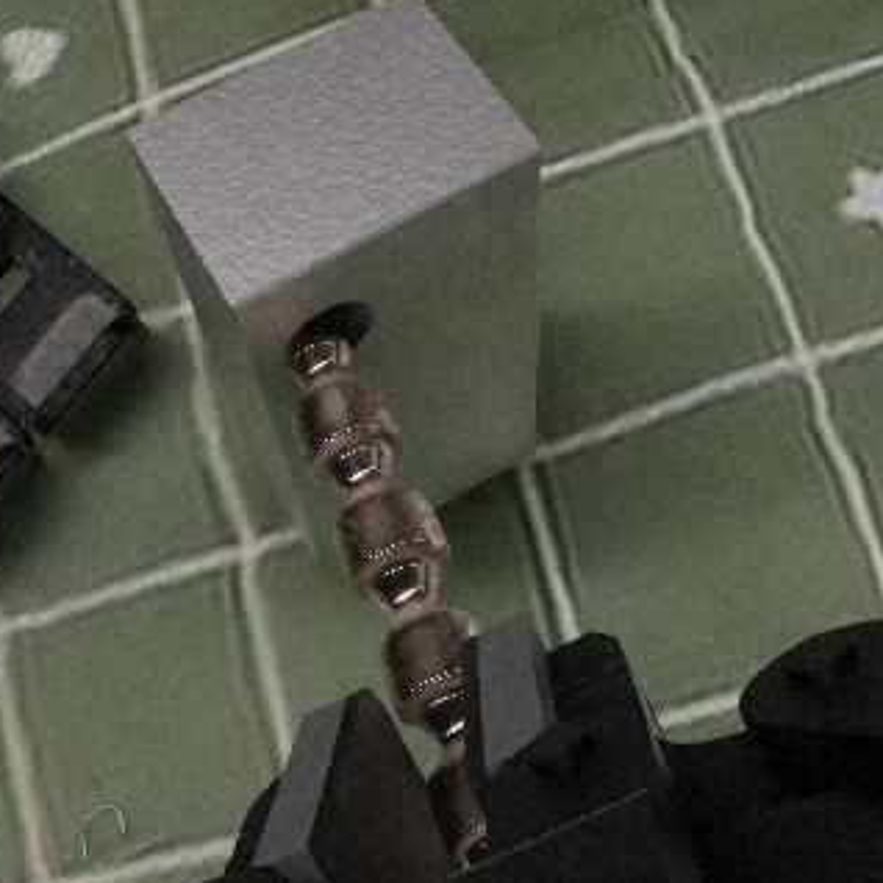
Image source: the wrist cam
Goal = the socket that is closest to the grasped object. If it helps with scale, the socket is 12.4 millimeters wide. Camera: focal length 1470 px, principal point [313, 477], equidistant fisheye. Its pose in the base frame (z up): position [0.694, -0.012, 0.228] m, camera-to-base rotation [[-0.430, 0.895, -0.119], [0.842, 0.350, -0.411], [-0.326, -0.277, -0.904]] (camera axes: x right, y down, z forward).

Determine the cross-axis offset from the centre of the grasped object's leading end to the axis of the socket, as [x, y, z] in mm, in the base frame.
[-2.1, 1.3, -0.2]
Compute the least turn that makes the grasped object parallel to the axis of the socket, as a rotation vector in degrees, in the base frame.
[-9, 6, 8]
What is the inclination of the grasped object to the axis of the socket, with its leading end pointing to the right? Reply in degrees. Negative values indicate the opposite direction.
9
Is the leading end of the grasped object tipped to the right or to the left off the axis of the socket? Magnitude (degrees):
9 deg right
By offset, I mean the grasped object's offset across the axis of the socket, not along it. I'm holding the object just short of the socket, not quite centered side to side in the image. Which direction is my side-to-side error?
Leftward.
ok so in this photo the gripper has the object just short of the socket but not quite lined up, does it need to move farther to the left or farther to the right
farther to the right
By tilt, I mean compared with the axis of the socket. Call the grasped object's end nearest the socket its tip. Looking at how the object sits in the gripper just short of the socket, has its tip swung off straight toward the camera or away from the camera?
Its tip has swung 10° away from the camera.
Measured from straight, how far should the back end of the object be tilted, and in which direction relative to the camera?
10°, away from the camera
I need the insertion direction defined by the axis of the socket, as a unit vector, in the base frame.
[-0.55, -0.84, 0.00]
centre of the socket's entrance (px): [329, 336]
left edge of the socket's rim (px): [285, 364]
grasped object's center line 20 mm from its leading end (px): [369, 488]
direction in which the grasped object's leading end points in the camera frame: [-0.29, -0.79, 0.54]
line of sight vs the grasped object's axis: 53 deg
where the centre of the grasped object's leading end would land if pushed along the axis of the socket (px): [312, 347]
